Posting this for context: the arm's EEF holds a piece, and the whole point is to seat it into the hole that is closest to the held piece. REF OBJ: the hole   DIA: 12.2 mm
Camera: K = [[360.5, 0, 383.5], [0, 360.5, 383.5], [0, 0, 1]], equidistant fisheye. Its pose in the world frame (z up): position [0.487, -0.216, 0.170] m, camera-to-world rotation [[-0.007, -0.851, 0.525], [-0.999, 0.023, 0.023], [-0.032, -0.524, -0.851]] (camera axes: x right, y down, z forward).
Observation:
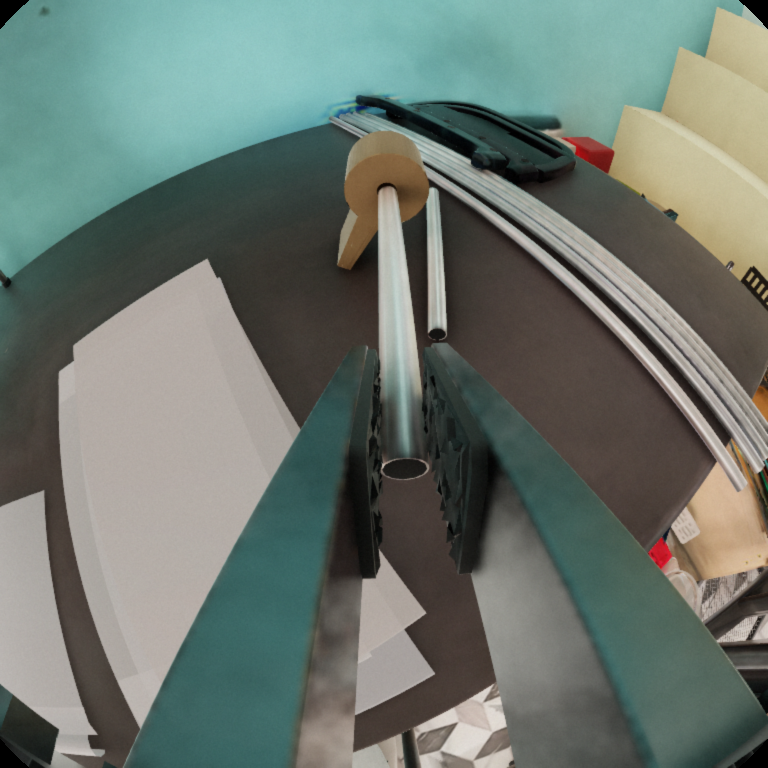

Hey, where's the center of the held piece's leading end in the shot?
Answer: (387, 194)

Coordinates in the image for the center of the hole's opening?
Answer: (386, 191)

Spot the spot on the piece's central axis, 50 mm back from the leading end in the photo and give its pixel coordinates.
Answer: (390, 228)

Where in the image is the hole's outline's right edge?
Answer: (397, 190)

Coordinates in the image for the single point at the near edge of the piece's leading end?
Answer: (386, 186)

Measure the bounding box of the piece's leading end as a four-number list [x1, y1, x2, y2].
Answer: [378, 186, 397, 203]

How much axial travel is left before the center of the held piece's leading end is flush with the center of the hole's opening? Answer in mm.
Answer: 4 mm

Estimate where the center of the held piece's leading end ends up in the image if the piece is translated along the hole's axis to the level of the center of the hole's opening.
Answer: (387, 191)

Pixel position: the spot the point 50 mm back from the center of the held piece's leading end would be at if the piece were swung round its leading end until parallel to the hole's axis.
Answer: (391, 241)

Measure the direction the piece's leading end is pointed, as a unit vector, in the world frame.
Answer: [0.99, 0.01, -0.15]

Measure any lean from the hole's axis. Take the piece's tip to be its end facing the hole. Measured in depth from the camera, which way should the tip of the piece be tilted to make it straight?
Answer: Toward the camera

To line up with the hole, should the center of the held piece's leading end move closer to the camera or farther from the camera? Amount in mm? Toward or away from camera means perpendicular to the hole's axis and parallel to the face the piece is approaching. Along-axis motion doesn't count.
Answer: 0 mm

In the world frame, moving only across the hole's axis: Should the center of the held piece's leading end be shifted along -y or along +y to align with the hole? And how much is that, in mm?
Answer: 0 mm

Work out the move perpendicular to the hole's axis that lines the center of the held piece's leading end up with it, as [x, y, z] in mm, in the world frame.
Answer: [0.0, 0.3, 0.2]

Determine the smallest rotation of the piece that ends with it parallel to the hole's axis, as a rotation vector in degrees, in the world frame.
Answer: [0, -9, 0]
